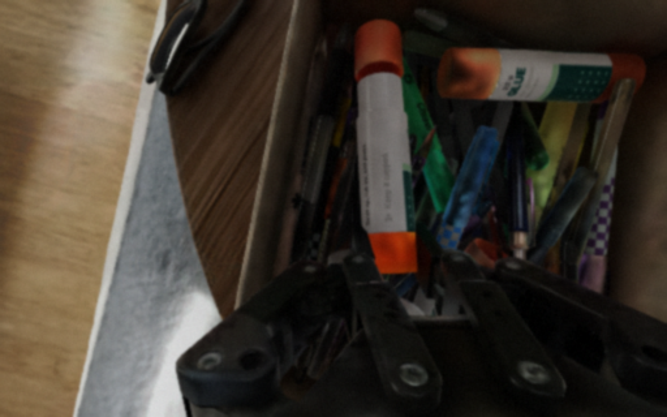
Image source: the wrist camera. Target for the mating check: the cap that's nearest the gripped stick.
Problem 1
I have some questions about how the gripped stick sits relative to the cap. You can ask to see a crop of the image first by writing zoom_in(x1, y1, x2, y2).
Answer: zoom_in(240, 0, 520, 280)
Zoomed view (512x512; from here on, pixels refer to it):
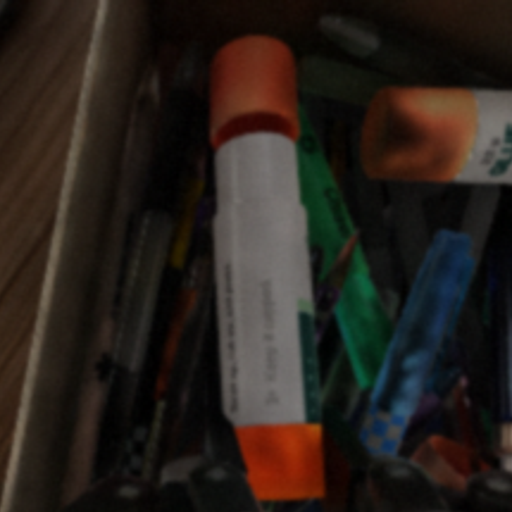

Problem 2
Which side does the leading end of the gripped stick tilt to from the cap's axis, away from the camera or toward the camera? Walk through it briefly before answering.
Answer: If it were straight, the gripped stick would be seen about 57° from end-on
It's seen about 61° from end-on
Its back end leans 61 - 57 = 4° away from the camera, so its leading end points toward the camera
Final answer: Toward

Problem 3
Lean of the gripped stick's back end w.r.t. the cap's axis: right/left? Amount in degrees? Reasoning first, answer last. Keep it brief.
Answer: Leading end at (255, 154)
50 mm back along its center line: (265, 321)
If it were straight, that would be at (262, 318)
The difference has a component of 3.5 px right
At about 3.65 px/mm, that's 3.5 / 3.65 = 1.0 mm
Its back end leans asin(1.0 / 50) = 1° that way, so its leading end points left
Final answer: Right, 1 degree

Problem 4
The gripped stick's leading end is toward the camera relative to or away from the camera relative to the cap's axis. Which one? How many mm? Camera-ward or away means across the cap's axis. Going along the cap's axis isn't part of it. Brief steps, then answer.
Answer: Leading end at (255, 154), cap at (254, 138)
Gap along the axis ≈ 7.5 mm
Pushed straight in, it lands at (254, 132)
Its miss has a component of 6.3 px toward the camera
Scale that way ≈ 2.05 px/mm
Offset = 6.3 / 2.05 = 3.1 mm
Final answer: Toward, 3.1 mm

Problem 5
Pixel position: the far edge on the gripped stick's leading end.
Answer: (255, 174)

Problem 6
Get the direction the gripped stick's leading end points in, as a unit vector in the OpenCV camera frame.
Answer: [-0.04, -0.99, 0.14]
